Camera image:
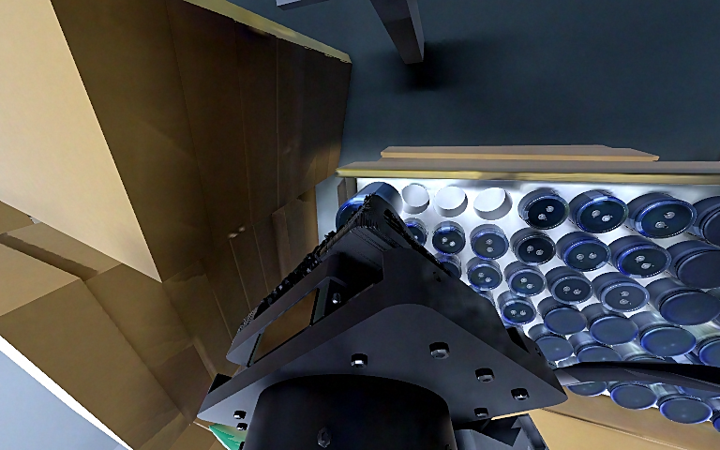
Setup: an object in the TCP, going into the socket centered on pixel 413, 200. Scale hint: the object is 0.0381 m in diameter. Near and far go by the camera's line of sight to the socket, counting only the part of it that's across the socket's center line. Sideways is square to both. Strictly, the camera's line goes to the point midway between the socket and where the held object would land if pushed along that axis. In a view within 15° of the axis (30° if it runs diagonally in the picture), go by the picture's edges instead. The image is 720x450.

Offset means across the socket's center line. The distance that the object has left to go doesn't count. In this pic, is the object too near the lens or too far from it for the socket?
Too near

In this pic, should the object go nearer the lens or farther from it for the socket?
Farther

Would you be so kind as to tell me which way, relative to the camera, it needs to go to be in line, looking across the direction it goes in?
Away from the camera

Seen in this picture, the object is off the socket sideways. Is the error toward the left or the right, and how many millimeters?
Toward the left, 27 mm
